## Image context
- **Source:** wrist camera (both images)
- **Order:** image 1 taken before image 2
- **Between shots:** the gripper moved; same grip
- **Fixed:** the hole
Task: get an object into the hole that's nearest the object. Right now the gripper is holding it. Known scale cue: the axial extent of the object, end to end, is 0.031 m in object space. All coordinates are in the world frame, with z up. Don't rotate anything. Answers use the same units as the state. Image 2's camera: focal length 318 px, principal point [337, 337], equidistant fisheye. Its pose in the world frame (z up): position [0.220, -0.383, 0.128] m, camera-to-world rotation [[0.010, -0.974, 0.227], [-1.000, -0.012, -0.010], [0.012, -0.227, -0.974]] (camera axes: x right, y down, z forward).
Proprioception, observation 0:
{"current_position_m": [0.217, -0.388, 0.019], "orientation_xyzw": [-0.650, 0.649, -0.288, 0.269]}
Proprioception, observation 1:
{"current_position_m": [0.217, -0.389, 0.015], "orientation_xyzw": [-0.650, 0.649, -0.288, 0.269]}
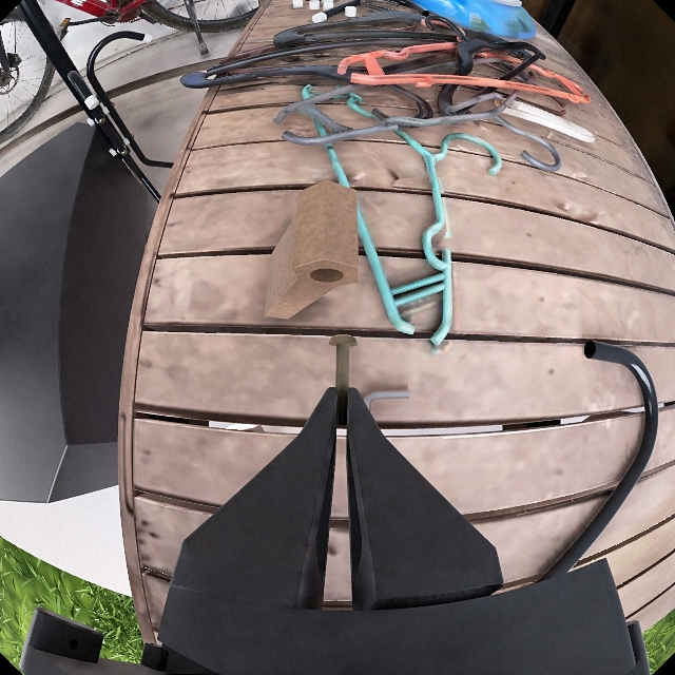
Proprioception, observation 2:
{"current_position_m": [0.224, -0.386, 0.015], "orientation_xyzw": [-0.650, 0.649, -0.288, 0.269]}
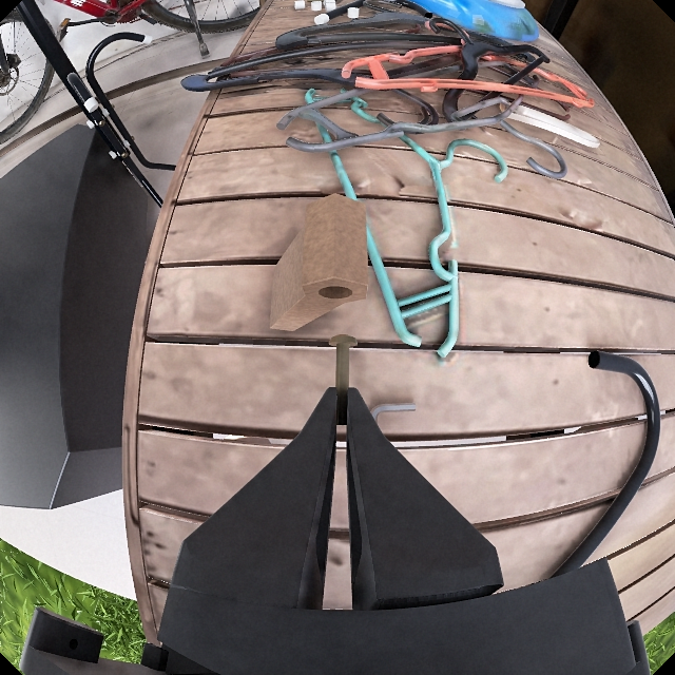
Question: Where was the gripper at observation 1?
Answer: [0.217, -0.389, 0.015]
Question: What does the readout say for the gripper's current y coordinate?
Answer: -0.386
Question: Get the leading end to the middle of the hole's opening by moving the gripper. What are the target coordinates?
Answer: [0.239, -0.383, 0.018]
